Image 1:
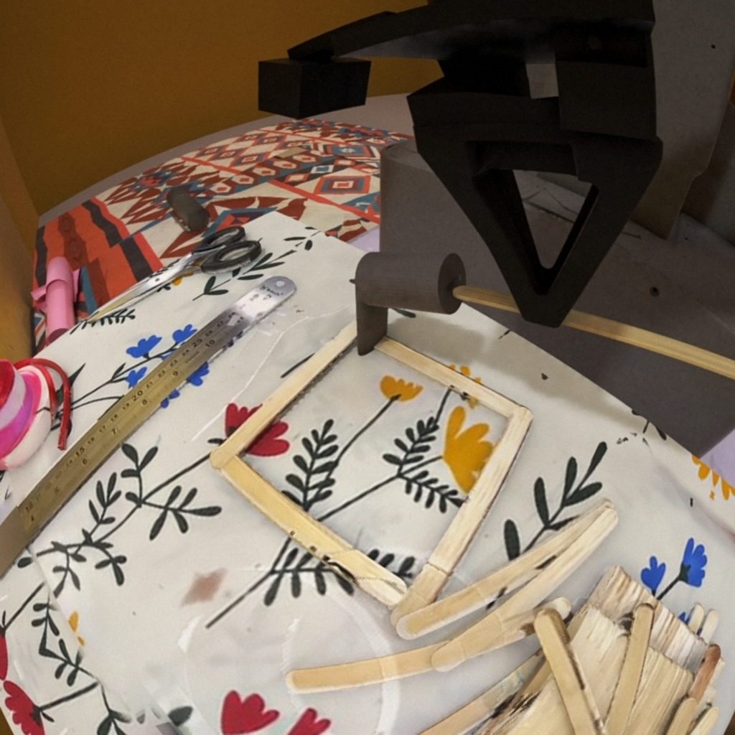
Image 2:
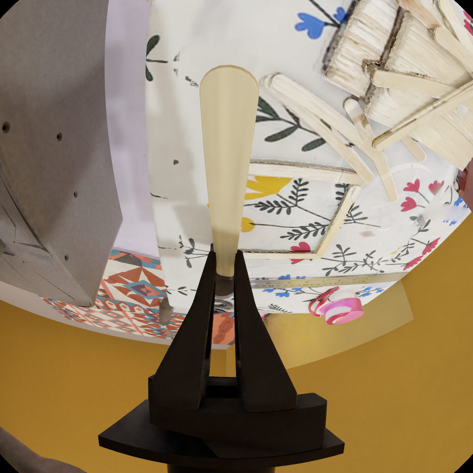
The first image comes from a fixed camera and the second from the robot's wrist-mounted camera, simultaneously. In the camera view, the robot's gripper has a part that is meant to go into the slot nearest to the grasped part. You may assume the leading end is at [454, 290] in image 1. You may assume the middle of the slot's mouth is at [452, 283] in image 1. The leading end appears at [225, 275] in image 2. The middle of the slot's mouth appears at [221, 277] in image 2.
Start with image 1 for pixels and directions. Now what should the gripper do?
Swing the part's rear end 6 degrees toward the top of the picture and 3 degrees nearer to the camera, pivoting on its leading end. Roll it 8 degrees anticlockwise, as seen from its rear end. Shift the part 2.6 mm toward the top of the picture and 1.3 mm further from the camera. Then push it straight in.
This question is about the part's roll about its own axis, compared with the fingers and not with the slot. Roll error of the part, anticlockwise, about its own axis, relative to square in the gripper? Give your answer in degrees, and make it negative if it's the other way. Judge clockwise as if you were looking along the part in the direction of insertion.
-8
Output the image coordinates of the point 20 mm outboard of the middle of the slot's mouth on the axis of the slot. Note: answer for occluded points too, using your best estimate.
[495, 287]
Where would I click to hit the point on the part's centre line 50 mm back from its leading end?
[568, 316]
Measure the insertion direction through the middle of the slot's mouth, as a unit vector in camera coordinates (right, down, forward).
[-0.76, -0.19, 0.62]
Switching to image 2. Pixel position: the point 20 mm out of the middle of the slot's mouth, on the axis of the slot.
[221, 273]
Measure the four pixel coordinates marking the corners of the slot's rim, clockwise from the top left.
[213, 275], [230, 276], [230, 279], [212, 278]
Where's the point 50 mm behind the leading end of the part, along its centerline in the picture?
[225, 248]
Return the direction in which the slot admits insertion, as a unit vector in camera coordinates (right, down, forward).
[-0.05, 0.32, 0.95]
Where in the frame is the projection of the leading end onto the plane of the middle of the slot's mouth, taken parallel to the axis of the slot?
[225, 275]
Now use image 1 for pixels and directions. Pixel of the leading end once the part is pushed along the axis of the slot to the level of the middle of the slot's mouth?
[451, 289]
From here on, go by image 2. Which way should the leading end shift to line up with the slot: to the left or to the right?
Left
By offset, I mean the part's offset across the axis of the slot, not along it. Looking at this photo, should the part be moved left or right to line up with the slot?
It should be moved left.
